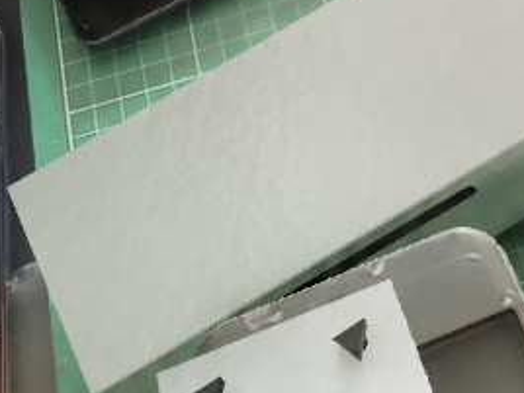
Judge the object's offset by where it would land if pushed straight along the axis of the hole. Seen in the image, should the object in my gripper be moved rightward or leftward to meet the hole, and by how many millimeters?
Rightward, 5.6 mm
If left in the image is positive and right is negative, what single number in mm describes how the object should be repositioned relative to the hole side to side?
-5.6 mm
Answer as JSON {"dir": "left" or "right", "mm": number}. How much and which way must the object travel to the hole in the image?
{"dir": "right", "mm": 5.6}
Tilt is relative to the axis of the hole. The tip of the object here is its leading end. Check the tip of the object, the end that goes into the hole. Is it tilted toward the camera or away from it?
Away from it
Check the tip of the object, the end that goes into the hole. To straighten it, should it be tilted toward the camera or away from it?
Toward the camera
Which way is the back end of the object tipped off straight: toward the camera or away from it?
The back end is tipped toward the camera.
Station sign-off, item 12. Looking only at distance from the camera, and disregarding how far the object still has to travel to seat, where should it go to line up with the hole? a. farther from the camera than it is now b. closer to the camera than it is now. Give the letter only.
a
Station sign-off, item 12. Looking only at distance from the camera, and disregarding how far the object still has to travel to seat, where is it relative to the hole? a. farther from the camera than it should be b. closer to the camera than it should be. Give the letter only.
b
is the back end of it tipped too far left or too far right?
left
